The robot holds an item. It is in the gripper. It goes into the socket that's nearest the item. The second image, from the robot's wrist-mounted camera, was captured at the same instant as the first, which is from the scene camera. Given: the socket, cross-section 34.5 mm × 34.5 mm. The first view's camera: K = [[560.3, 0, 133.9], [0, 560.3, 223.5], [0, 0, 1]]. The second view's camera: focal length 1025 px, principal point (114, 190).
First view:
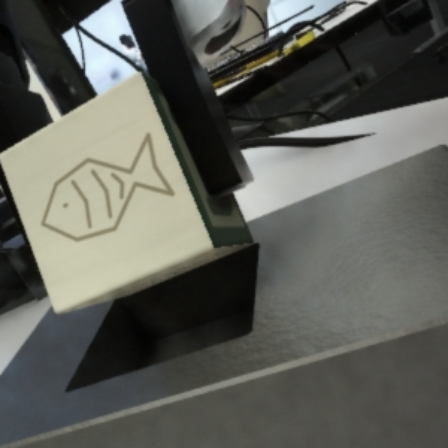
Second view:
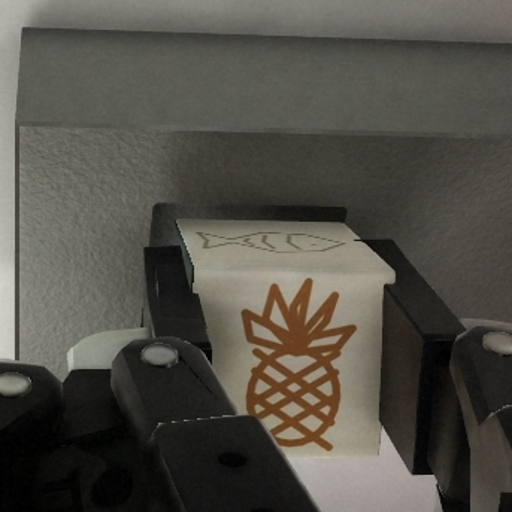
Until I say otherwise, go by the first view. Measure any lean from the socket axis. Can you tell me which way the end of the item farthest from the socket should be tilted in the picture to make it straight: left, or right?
Left
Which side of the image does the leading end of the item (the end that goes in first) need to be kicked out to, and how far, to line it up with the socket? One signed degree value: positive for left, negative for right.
-7°
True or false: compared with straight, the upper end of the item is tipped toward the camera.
False
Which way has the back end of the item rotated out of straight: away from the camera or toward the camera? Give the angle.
Away from the camera, 22°
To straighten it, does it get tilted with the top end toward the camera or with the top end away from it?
Top toward
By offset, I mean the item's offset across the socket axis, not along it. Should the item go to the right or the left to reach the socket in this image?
The left
